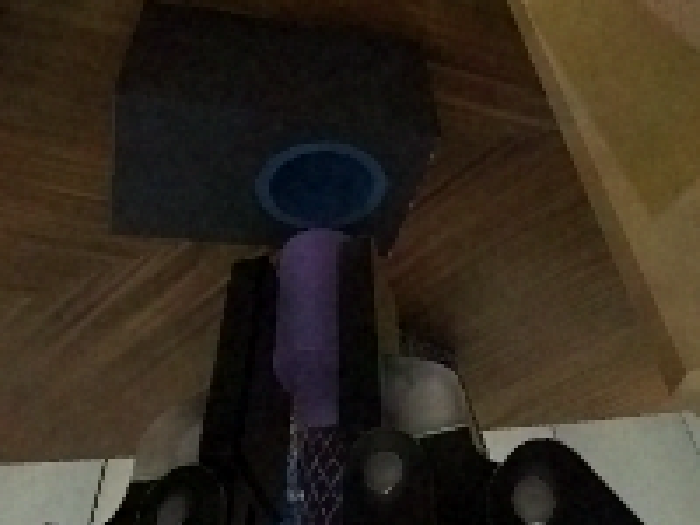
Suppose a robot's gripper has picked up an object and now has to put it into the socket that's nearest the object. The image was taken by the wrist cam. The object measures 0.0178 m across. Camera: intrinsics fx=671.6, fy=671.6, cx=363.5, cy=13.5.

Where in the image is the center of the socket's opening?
(321, 187)
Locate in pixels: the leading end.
(321, 253)
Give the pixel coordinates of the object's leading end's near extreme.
(321, 226)
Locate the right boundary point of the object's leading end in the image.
(361, 252)
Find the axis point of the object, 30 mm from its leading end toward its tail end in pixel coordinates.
(320, 397)
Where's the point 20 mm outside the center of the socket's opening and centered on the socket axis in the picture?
(323, 271)
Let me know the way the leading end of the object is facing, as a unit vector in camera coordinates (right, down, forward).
[-0.04, -0.54, 0.84]
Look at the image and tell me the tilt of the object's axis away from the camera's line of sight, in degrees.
52°
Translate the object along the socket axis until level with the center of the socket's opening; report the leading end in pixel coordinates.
(321, 219)
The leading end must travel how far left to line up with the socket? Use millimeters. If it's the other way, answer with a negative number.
-0.3
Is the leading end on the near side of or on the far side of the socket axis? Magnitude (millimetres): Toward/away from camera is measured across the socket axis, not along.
Far side, 10.6 mm
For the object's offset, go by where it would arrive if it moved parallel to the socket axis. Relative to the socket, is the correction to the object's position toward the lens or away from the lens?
Toward the lens
